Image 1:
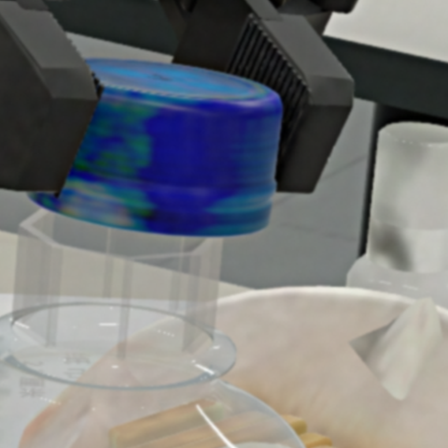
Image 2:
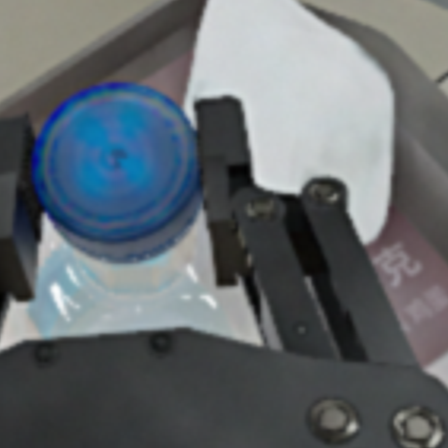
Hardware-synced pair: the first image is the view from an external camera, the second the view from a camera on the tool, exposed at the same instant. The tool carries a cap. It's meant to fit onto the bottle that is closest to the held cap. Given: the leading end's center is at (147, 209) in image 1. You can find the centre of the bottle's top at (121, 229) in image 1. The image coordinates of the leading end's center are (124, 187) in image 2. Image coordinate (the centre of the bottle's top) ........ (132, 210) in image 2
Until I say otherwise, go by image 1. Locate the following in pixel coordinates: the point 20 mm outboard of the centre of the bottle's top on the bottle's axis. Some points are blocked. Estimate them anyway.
(134, 79)
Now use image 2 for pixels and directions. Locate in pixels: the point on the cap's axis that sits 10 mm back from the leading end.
(118, 170)
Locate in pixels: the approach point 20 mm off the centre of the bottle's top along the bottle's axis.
(130, 172)
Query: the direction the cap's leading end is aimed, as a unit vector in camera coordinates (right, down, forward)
[0.16, 0.29, 0.95]
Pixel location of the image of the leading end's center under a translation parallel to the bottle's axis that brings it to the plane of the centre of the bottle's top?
(125, 194)
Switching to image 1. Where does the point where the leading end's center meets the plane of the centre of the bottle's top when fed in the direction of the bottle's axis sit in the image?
(144, 237)
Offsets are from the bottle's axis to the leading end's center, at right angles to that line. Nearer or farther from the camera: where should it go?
farther
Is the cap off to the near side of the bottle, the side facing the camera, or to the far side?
near
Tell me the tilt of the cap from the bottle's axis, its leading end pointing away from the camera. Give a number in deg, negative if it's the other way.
-5
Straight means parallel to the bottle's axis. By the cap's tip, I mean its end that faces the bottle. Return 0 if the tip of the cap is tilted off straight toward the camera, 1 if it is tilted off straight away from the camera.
0
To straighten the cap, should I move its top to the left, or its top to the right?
Top to the left
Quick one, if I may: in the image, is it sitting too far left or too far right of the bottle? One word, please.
right
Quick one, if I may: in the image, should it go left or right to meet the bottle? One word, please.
left
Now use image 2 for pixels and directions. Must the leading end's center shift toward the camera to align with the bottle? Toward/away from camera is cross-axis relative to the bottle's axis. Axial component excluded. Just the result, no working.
Yes
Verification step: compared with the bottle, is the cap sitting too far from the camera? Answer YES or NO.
YES
